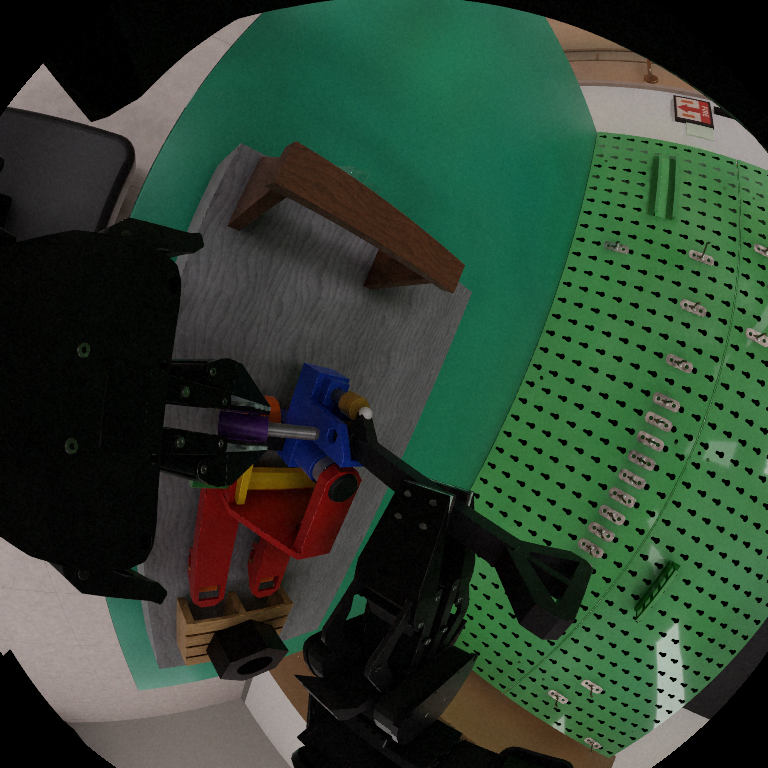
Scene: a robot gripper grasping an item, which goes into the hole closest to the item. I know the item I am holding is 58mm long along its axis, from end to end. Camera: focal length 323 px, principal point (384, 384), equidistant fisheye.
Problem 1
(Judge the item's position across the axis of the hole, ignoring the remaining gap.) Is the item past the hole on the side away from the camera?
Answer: Yes
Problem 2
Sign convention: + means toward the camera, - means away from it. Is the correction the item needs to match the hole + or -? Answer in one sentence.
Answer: The correction is +.
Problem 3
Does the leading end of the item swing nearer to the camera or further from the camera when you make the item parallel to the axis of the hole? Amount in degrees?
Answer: further, 22 deg
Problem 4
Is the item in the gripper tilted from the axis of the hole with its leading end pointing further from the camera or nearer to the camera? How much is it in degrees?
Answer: nearer, 22 deg
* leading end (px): (318, 433)
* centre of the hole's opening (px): (331, 435)
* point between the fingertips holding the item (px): (243, 426)
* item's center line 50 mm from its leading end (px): (233, 425)
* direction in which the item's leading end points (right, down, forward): [0.91, 0.13, 0.40]
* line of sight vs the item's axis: 77 deg
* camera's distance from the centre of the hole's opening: 18.8 cm
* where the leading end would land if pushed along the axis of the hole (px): (324, 434)
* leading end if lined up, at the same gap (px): (325, 435)
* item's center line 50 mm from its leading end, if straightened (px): (239, 426)
